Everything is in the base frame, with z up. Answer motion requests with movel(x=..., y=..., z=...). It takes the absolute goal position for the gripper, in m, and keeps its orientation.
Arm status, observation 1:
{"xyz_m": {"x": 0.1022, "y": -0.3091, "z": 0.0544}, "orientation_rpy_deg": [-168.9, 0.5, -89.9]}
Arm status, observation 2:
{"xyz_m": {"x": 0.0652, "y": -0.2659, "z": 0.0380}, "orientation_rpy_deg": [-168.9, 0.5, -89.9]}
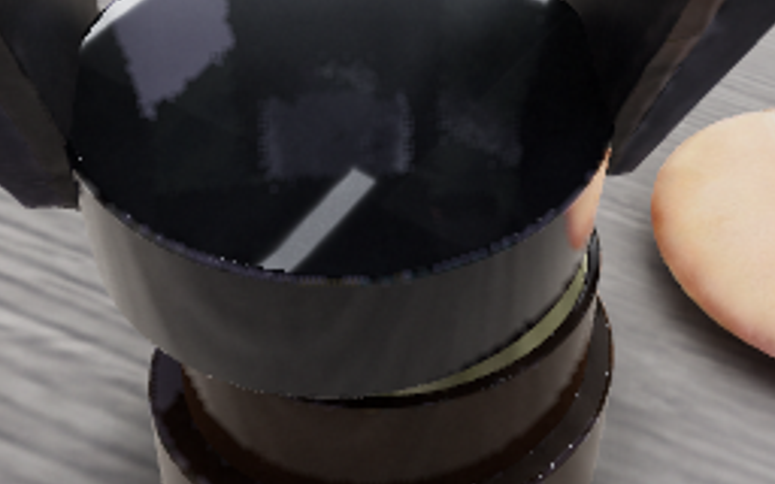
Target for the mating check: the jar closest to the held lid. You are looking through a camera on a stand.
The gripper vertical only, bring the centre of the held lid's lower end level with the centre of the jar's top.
movel(x=0.0652, y=-0.2659, z=0.0334)

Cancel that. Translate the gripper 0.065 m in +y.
movel(x=0.0652, y=-0.2009, z=0.0380)

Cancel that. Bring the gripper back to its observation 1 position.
movel(x=0.1022, y=-0.3091, z=0.0544)

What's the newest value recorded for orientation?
[-168.9, 0.5, -89.9]
